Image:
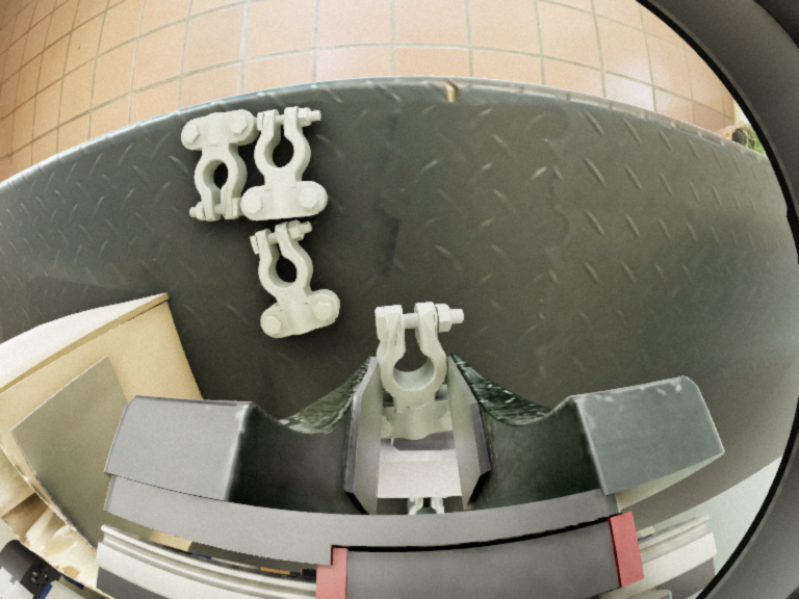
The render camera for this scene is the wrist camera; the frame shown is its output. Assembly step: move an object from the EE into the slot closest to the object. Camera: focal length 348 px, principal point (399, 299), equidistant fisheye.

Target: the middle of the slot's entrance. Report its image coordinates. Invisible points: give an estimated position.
(442, 434)

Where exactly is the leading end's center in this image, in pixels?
(414, 428)

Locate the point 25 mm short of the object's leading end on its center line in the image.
(412, 385)

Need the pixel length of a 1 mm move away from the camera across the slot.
1.6

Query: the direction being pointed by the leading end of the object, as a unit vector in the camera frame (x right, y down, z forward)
[0.05, 0.94, 0.34]

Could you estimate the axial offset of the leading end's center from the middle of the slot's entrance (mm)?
4.7

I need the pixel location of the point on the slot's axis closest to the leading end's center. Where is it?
(443, 428)

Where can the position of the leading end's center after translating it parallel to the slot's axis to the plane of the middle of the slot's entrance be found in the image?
(413, 434)

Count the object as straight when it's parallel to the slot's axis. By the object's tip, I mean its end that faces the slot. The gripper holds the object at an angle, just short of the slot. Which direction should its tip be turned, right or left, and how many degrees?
Left, 6 degrees

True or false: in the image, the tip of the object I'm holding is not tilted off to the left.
True

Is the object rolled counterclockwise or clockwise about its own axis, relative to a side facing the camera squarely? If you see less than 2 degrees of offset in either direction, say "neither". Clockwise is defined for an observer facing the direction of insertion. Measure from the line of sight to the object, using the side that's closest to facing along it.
Counterclockwise

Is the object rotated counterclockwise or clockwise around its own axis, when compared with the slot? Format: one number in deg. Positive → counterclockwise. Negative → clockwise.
6

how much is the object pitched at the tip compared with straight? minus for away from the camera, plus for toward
+10°

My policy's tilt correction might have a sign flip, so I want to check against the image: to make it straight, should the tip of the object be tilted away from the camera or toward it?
The tip should be tilted away from the camera.

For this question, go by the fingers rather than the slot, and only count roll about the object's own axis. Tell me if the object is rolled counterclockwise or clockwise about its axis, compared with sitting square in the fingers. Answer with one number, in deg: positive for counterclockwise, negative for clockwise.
7

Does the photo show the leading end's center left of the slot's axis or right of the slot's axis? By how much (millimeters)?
13.5 mm left
